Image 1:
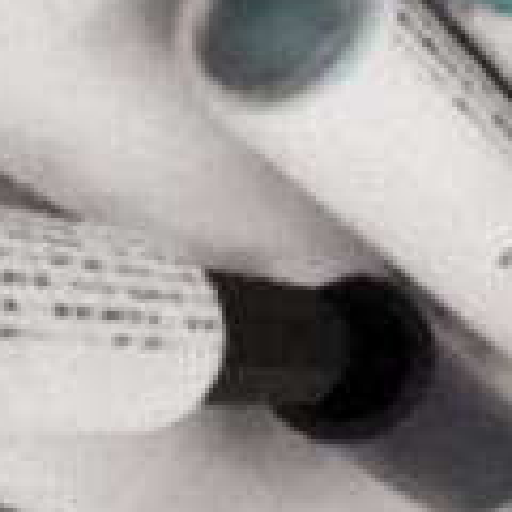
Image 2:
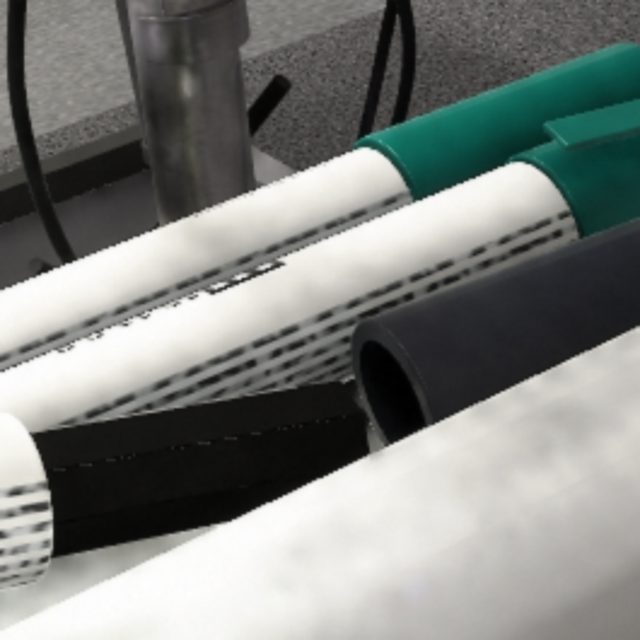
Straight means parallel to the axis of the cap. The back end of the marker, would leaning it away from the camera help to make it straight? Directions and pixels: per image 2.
Yes
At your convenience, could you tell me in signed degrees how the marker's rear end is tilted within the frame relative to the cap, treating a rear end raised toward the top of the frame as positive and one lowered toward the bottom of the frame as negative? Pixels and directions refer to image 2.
+10.0°
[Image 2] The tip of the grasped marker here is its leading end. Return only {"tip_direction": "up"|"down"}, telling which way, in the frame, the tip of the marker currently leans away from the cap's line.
{"tip_direction": "down"}
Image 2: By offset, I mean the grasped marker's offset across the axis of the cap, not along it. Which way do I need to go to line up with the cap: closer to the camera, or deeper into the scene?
Deeper into the scene.
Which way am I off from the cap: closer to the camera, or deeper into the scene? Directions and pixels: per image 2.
Closer to the camera.
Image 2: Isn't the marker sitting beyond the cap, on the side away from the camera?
No
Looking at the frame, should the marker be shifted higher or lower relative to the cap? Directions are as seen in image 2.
Higher
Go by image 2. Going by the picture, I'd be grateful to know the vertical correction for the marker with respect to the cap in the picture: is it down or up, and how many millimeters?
Up, 1 mm
